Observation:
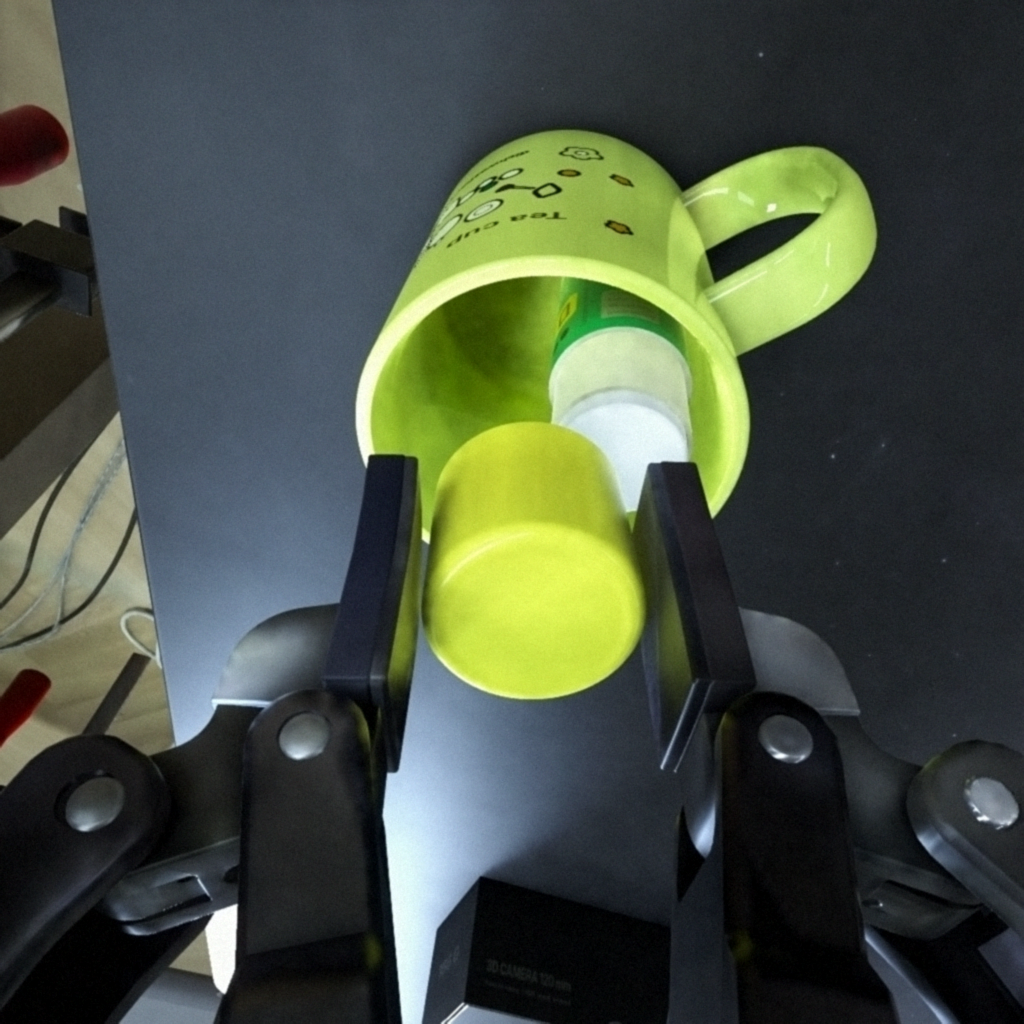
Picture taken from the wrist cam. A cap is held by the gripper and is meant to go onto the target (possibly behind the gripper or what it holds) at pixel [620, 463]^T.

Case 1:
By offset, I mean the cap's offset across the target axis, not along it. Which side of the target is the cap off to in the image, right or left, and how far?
Left, 15.6 mm
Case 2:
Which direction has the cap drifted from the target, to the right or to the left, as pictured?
It has drifted to the left.
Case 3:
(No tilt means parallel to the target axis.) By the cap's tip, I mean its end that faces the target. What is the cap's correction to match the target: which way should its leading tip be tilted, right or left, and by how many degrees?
Right, 6 degrees
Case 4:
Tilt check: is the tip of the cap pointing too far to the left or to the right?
left
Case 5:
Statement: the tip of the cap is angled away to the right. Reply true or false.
false
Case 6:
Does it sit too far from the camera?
No.
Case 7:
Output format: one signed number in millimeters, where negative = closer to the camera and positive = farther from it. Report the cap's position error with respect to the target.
-4.4
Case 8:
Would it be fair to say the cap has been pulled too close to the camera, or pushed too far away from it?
pulled
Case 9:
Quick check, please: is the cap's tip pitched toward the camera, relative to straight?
No
